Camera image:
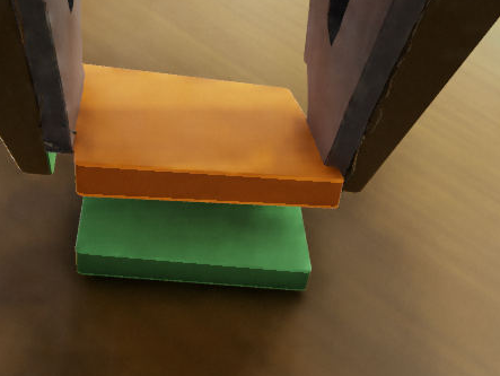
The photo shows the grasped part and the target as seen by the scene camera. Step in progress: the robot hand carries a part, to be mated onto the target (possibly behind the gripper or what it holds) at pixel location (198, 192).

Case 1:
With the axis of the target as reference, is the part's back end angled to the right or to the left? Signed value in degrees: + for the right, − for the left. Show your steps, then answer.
Lower end at (200, 147)
10 mm back along its center line: (206, 52)
If it were straight, that would be at (208, 58)
The difference has a component of 2.8 px to the left
At about 10.68 px/mm, that's 2.8 / 10.68 = 0.3 mm
Its back end leans asin(0.3 / 10) = 2° that way, so its lower end points to the right
Answer: -2
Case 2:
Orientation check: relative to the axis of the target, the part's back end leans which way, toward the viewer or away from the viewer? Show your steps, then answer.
Lower end at (200, 147)
10 mm back along its center line: (206, 52)
If it were straight, that would be at (208, 58)
The difference has a component of 6.7 px away from the viewer
At about 4.64 px/mm, that's 6.7 / 4.64 = 1.4 mm
Its back end leans asin(1.4 / 10) = 8° that way, so its lower end points toward the viewer
Answer: Away
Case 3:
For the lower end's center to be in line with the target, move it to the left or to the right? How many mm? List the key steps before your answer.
Lower end at (200, 147), target at (198, 192)
Gap along the axis ≈ 7.8 mm
Pushed straight on, it lands at (194, 206)
Its miss has a component of 2.8 px to the left
Scale that way ≈ 8.88 px/mm
Offset = 2.8 / 8.88 = 0.3 mm
Answer: 0.3 mm right
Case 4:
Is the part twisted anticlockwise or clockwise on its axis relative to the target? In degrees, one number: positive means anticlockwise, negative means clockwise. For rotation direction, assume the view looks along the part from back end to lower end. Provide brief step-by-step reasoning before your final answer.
Across its lower end, its midline runs from (74, 137) to (309, 156)
Matched to the target, that would run from (75, 132) to (312, 161)
So it's rolled about 6° anticlockwise
Answer: 6
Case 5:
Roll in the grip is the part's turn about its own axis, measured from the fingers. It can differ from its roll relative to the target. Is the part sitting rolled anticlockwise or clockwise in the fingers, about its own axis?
Anticlockwise
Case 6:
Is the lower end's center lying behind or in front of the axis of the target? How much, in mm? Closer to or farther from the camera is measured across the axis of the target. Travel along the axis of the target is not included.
2.7 mm in front
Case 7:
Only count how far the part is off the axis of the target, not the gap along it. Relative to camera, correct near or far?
Far
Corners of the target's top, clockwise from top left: (94, 120), (291, 149), (313, 271), (73, 251)
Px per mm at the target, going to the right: 8.8
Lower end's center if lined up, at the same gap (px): (204, 134)
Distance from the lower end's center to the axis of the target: 2.8 mm
